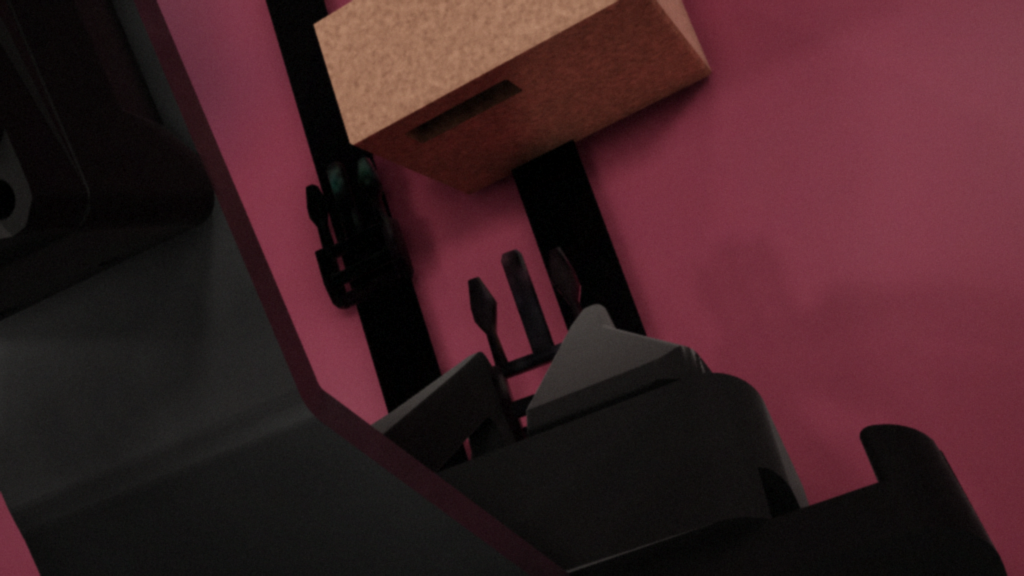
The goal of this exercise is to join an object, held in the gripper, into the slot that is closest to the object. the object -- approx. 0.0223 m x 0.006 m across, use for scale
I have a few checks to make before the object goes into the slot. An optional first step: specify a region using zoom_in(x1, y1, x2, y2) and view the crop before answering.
zoom_in(290, 0, 740, 450)
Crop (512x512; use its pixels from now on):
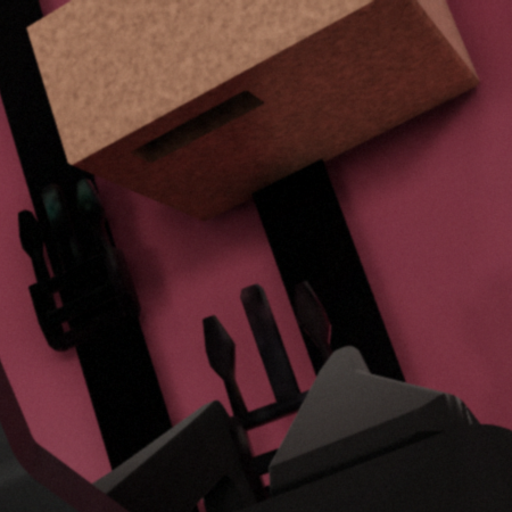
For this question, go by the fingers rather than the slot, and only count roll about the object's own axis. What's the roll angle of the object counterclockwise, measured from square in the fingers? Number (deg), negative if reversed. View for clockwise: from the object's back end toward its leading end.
-10
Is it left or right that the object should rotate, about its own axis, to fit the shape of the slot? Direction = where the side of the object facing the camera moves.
Left
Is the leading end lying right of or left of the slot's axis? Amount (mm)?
0 mm
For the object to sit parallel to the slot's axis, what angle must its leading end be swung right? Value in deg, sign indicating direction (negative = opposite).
0
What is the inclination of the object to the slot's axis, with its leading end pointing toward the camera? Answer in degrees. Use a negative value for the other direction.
-1
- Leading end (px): [250, 288]
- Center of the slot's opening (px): [196, 127]
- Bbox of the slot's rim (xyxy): [128, 89, 265, 163]
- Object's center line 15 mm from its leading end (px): [279, 369]
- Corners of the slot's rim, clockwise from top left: [128, 152], [246, 89], [265, 103], [151, 163]
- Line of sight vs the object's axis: 73°
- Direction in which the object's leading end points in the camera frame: [-0.32, -0.91, 0.26]
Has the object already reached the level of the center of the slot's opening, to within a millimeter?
No
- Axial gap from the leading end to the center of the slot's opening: 31 mm
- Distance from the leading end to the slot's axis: 0 mm
